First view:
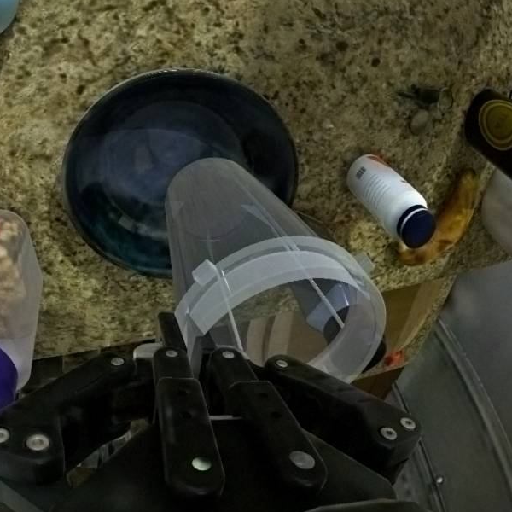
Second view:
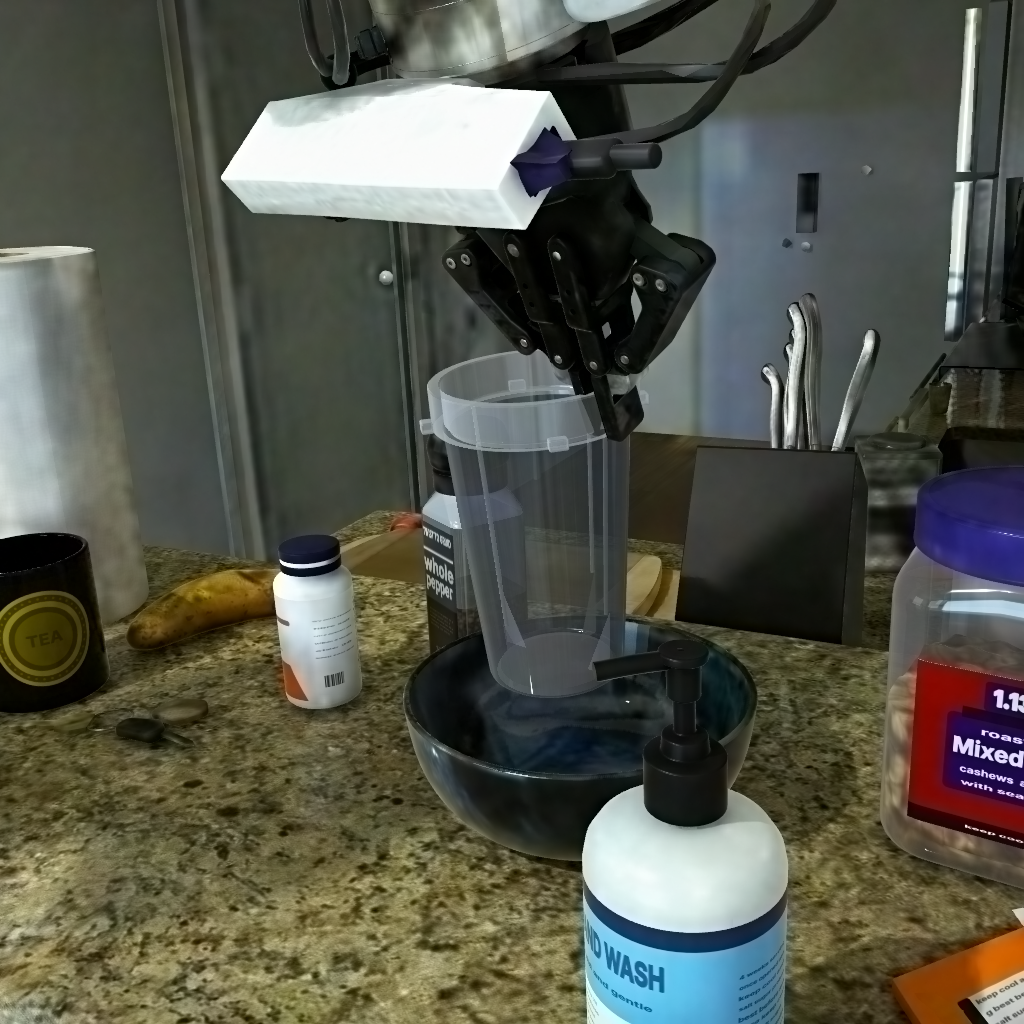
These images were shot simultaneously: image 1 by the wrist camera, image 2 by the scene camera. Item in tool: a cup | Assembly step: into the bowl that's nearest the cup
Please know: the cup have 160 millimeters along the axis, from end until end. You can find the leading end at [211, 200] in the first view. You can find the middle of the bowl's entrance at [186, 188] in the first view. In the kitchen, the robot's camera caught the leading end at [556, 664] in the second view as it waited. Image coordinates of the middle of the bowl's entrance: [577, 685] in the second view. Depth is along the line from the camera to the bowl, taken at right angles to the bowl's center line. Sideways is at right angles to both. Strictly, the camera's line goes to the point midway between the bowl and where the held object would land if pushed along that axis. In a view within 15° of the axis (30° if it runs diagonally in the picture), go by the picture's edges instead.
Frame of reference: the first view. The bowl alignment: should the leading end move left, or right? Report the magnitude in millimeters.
left, 13.5 mm

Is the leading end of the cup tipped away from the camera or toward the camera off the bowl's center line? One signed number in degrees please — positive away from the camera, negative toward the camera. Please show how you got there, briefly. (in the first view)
If it were straight, the cup would be seen about 33° from end-on
It's seen about 29° from end-on
Its back end leans 33 - 29 = 4° toward the camera, so its leading end points away from the camera
Final answer: +4

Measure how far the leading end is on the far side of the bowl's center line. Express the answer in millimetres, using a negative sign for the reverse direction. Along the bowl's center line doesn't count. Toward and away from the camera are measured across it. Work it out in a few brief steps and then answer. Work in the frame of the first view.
The first view: leading end at [211, 200], bowl at [186, 188]
The second view: leading end at [556, 664], bowl at [577, 685]
Let g be the gap along the axis, d the offset away from the first view's camera, and s the offset to the right in the first view
s ≈ 13.5 mm
In the first view it looks 15.1 mm out along the axis: 0.5 g + 0.86 d - 0.04 s = 15.1
In the second view it looks 11.5 mm out along the axis: 0.89 g + 0.44 d + 0.08 s = 11.5
Solving: g = 3.8 mm, d = 16.0 mm
Final answer: +16.0
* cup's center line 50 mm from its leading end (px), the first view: [228, 233]
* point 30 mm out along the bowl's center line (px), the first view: [194, 209]
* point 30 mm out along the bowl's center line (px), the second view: [575, 632]
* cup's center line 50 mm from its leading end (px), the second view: [549, 580]
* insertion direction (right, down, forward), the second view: [0.05, 0.95, 0.31]
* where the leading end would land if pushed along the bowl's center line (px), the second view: [557, 670]
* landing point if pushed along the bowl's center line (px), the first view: [209, 198]

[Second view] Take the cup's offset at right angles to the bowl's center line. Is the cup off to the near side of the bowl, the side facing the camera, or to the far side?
far

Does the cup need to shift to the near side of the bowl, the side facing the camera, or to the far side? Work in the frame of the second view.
near
